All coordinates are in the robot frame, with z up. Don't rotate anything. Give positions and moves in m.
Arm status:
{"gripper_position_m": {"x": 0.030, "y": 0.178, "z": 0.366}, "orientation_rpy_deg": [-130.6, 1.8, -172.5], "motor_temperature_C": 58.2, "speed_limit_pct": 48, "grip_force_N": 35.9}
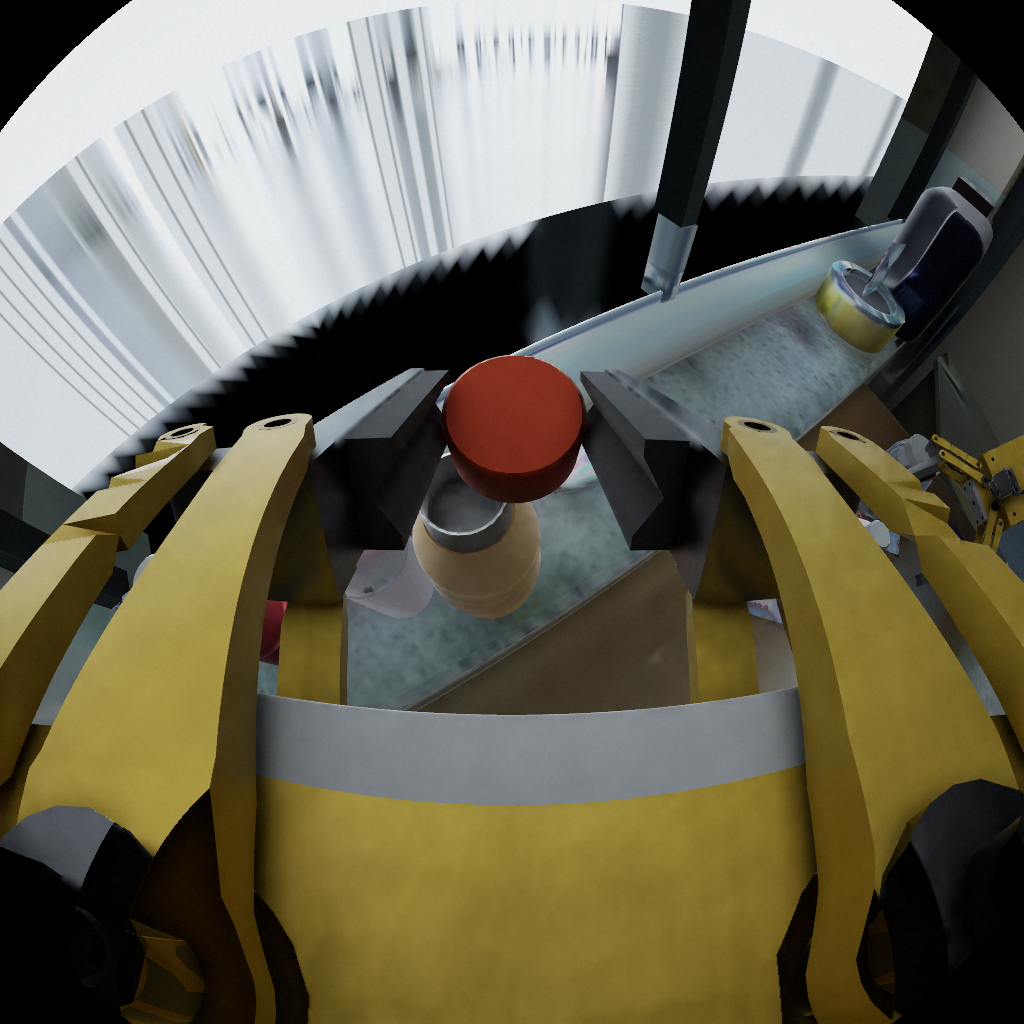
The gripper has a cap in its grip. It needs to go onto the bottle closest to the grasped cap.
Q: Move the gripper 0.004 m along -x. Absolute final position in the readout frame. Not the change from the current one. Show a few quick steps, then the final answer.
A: Now at {"x": 0.030, "y": 0.178, "z": 0.366}
Move by {"x": -0.004, "y": 0.000, "z": 0.000}
x: 0.030 - 0.004 = 0.026
y: 0.178 + 0.000 = 0.178
z: 0.366 + 0.000 = 0.366
Final answer: {"x": 0.026, "y": 0.178, "z": 0.366}
